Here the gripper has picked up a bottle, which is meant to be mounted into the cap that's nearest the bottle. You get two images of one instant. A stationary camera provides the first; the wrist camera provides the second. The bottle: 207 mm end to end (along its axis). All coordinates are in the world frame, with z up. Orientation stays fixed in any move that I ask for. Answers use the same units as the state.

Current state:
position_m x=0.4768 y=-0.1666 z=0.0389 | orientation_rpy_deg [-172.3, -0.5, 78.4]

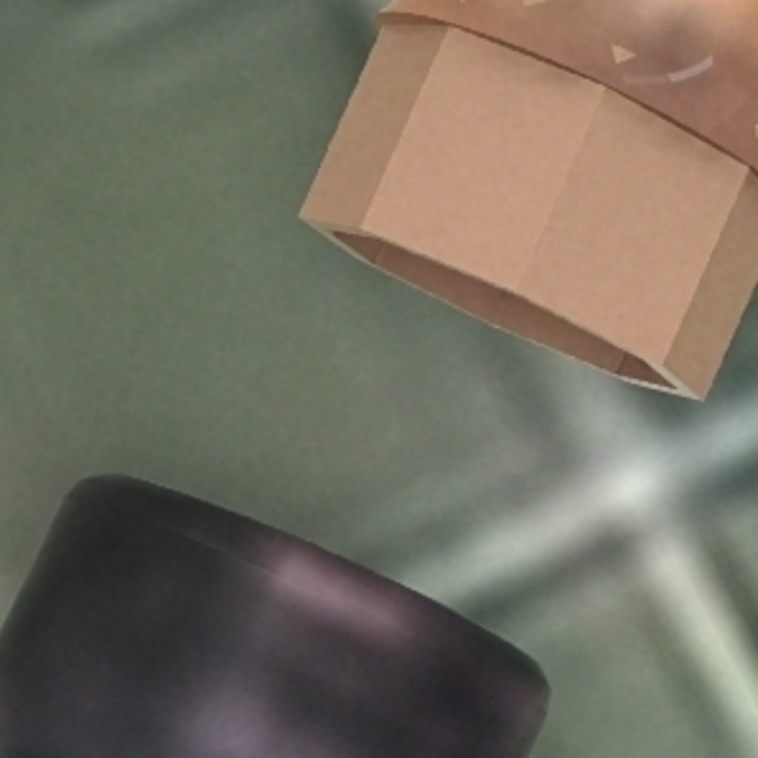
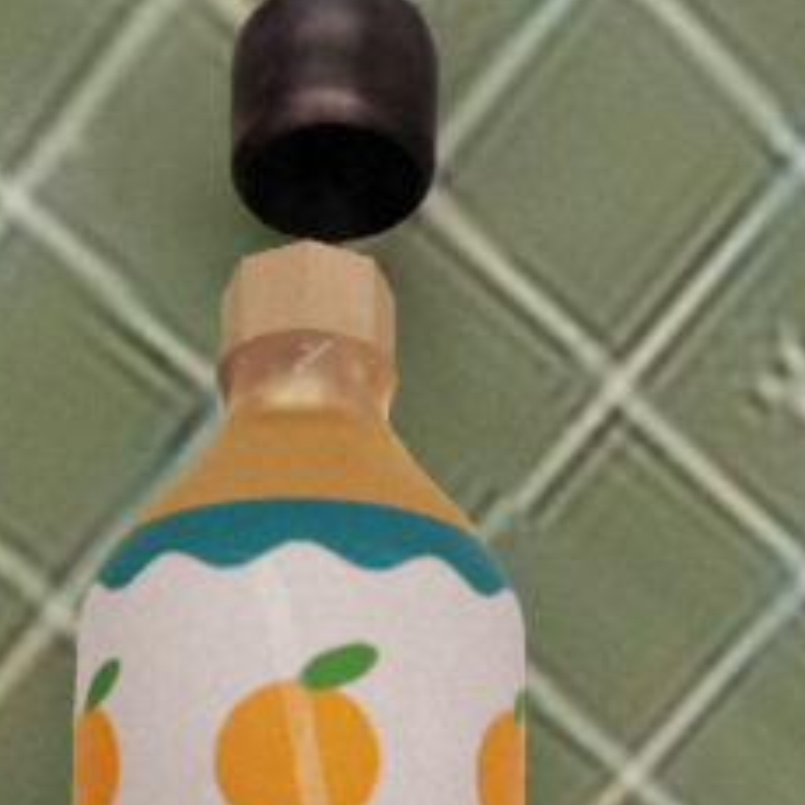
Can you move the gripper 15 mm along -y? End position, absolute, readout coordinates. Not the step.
x=0.4768 y=-0.1816 z=0.0389
